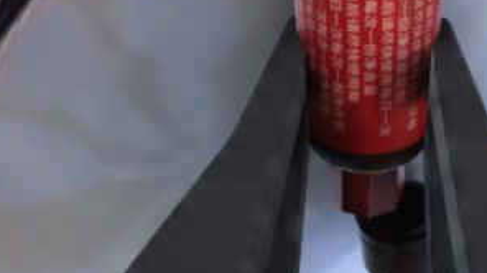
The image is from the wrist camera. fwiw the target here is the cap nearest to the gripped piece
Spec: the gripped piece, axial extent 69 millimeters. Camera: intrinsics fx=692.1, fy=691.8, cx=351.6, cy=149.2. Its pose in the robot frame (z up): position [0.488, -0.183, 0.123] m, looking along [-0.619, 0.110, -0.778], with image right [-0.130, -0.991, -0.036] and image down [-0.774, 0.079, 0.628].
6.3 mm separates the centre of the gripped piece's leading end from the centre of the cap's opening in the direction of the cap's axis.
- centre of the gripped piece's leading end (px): (366, 193)
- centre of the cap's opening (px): (399, 206)
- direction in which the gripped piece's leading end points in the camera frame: [0.01, 0.79, 0.62]
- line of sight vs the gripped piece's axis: 48.4°
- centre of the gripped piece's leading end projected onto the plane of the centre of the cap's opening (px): (370, 214)
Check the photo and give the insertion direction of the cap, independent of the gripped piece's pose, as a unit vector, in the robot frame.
[-1.00, 0.01, 0.00]
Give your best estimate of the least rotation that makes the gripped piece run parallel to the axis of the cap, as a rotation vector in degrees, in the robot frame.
[0, -1, 7]
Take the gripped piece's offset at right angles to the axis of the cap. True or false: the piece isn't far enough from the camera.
True
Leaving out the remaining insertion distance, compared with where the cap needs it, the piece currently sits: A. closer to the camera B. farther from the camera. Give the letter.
A
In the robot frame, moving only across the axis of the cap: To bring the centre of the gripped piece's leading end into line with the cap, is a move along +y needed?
no
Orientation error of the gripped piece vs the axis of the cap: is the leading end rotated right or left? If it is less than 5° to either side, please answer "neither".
left
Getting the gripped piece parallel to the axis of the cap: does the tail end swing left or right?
left
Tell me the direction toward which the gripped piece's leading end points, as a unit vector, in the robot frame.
[-0.99, 0.12, 0.02]
